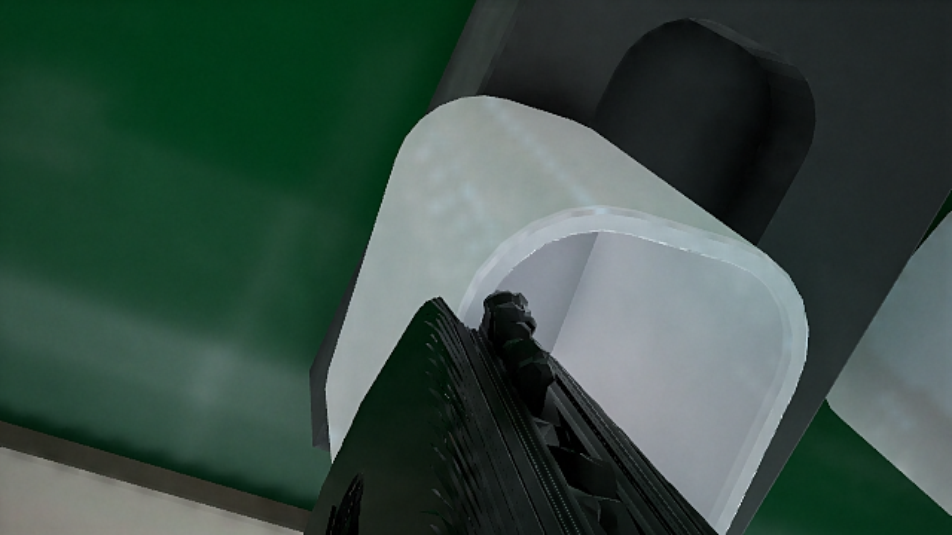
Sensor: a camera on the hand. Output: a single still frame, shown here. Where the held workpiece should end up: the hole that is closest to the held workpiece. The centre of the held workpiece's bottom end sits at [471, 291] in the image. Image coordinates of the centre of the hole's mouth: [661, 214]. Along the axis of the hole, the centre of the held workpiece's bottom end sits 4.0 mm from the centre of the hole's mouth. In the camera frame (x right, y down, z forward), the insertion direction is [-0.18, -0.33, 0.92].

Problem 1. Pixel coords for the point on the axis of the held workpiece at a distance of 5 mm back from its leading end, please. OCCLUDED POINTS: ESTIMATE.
[479, 308]
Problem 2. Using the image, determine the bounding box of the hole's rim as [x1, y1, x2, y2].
[511, 19, 814, 385]
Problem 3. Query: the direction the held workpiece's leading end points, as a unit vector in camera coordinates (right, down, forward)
[-0.19, -0.35, 0.92]
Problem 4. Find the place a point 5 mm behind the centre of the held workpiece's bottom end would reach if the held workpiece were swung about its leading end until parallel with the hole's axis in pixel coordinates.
[479, 307]
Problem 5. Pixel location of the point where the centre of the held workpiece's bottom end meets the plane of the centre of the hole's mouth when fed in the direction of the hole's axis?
[465, 279]
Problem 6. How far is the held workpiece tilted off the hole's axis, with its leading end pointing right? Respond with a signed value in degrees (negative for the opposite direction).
0
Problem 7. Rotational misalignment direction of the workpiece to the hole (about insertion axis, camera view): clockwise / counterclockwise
counterclockwise
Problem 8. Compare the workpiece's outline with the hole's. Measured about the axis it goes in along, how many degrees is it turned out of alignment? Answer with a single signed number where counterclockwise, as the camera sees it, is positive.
+7 degrees
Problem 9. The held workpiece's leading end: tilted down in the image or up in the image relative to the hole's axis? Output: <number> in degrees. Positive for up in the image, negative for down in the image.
+1
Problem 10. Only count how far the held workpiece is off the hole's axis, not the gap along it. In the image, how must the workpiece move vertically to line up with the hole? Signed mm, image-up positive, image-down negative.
+7 mm
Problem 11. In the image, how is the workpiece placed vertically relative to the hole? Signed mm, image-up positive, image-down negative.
-7 mm
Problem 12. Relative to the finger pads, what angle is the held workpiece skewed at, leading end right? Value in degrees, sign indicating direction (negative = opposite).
0
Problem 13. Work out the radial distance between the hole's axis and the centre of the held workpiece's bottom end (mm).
25
